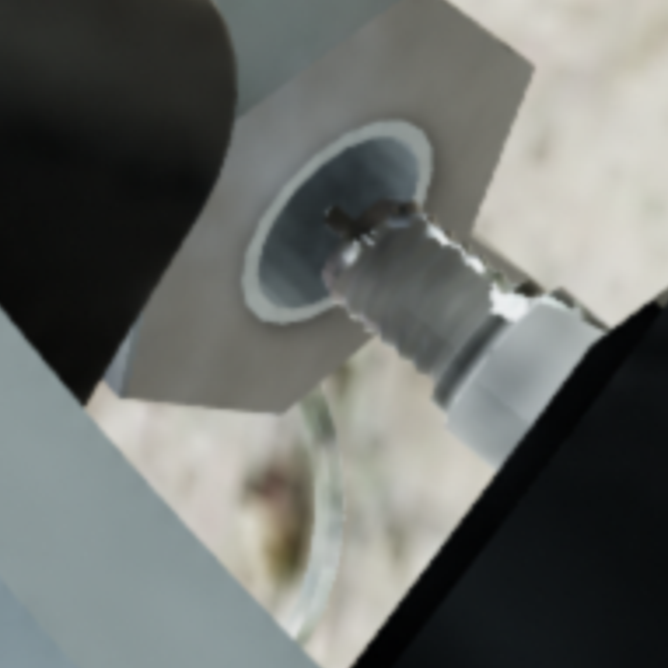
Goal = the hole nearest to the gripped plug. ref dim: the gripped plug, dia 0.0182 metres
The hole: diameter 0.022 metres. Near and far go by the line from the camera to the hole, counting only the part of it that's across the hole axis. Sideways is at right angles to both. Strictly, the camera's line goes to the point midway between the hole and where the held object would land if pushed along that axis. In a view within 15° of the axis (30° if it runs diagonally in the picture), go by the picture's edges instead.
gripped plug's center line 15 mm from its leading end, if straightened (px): [425, 299]
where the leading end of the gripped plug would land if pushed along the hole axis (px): [325, 209]
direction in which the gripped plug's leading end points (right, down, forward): [-0.78, -0.60, 0.18]
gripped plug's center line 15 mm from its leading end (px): [437, 303]
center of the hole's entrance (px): [340, 225]
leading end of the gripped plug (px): [326, 210]

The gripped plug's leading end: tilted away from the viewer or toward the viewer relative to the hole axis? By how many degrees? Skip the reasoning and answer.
14° toward

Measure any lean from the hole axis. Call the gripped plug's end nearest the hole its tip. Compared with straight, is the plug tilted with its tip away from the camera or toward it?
It's tilted with its tip toward the camera.

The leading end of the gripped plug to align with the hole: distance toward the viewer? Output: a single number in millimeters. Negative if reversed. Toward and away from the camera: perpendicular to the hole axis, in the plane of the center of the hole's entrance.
-4
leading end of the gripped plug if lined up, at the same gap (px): [342, 225]

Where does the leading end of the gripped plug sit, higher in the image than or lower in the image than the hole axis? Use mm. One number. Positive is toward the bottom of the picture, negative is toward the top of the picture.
0
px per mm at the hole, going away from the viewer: 4.8
